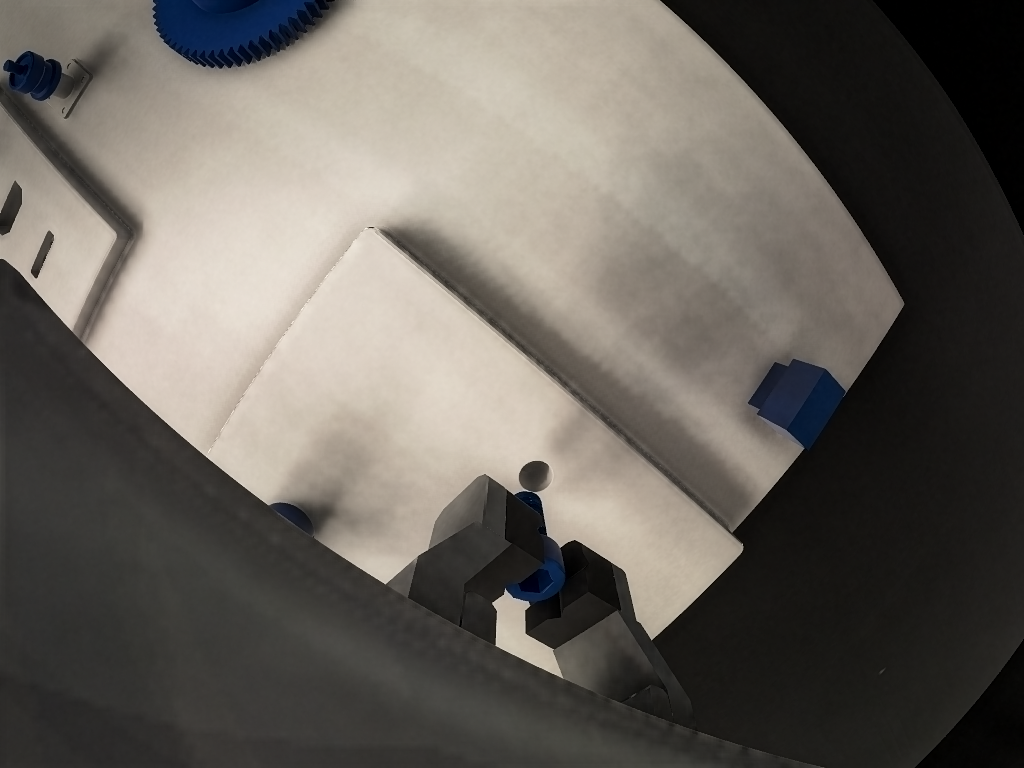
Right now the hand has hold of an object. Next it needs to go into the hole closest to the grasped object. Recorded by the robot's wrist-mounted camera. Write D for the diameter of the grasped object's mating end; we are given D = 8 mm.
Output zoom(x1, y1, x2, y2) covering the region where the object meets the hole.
zoom(460, 440, 580, 560)
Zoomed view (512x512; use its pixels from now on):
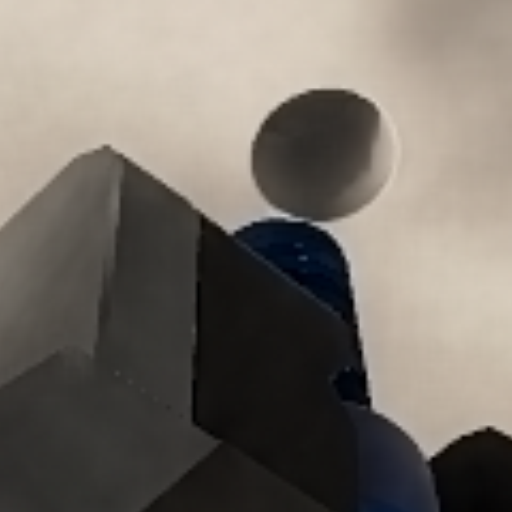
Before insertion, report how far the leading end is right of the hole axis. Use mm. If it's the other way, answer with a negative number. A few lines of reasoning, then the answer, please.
Leading end at (277, 270), hole at (324, 156)
Gap along the axis ≈ 11.6 mm
Pushed straight in, it lands at (254, 188)
Its miss has a component of 76.2 px left
Scale that way ≈ 15.92 px/mm
Offset = 76.2 / 15.92 = 4.8 mm
Final answer: -4.8
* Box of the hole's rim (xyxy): [254, 90, 394, 220]
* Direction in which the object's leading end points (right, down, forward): [-0.04, -0.34, 0.94]
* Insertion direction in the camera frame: [-0.10, -0.22, 0.97]
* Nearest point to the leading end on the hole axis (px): (353, 236)
